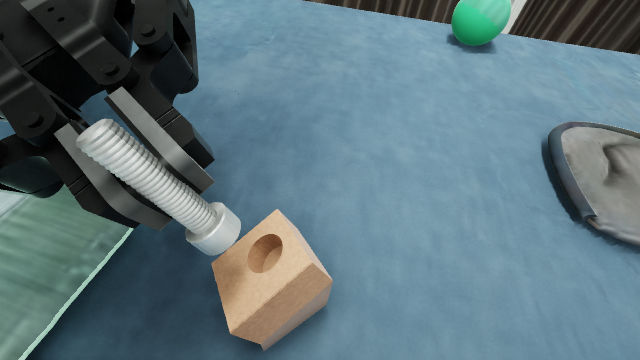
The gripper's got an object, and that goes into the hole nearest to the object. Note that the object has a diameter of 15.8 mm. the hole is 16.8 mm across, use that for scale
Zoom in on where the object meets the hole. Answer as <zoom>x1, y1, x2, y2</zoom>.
<zoom>30, 90, 300, 360</zoom>
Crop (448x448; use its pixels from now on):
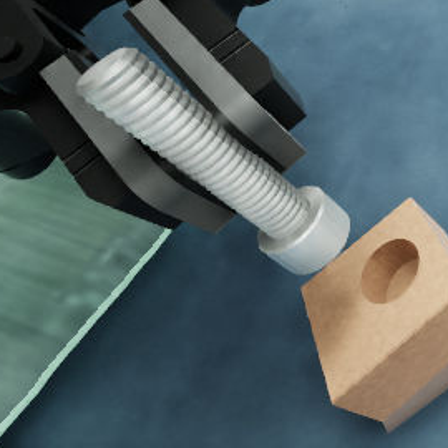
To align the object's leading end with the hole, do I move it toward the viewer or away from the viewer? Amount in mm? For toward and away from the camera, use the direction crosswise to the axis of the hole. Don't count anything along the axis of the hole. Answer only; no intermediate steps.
0.9 mm toward
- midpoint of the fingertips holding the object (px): (217, 152)
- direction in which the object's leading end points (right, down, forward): [0.39, 0.64, 0.67]
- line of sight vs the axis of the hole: 45 deg
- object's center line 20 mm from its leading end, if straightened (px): (247, 191)
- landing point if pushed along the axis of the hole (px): (377, 281)
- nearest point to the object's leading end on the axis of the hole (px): (334, 229)
